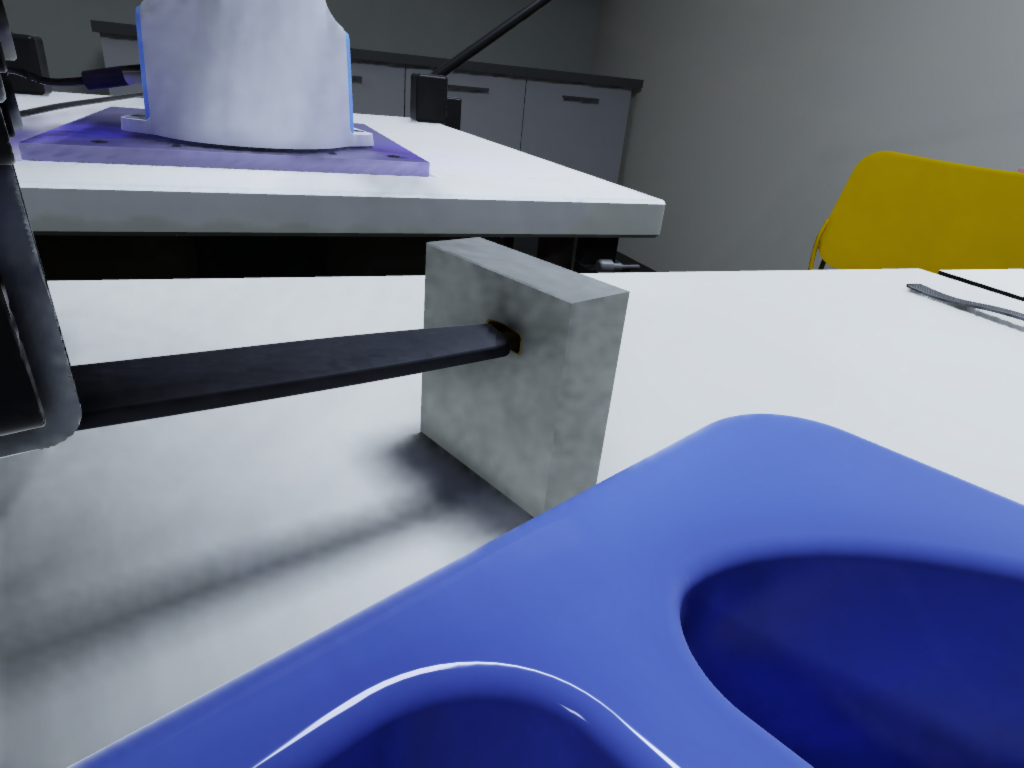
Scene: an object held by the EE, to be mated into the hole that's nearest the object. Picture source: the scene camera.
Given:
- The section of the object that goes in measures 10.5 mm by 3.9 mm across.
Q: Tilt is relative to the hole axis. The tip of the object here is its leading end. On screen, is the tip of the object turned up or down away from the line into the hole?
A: down
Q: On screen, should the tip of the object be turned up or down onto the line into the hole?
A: up
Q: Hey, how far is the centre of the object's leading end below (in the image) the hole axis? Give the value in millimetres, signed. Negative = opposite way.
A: 0.5
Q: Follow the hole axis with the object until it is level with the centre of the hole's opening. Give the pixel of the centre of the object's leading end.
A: (504, 337)
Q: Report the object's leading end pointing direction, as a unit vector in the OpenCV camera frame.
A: [0.79, -0.15, 0.59]
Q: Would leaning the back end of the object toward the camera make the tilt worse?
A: No
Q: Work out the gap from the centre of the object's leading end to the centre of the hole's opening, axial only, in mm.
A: 0.9 mm
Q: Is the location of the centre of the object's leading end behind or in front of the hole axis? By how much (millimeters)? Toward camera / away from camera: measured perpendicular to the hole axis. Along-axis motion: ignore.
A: in front, 0.2 mm
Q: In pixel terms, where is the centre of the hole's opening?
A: (503, 335)
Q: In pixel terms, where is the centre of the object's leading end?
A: (501, 338)
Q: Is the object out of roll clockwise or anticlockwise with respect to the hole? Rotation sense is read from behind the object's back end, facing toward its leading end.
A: clockwise
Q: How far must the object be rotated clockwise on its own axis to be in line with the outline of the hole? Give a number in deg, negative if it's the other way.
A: -14
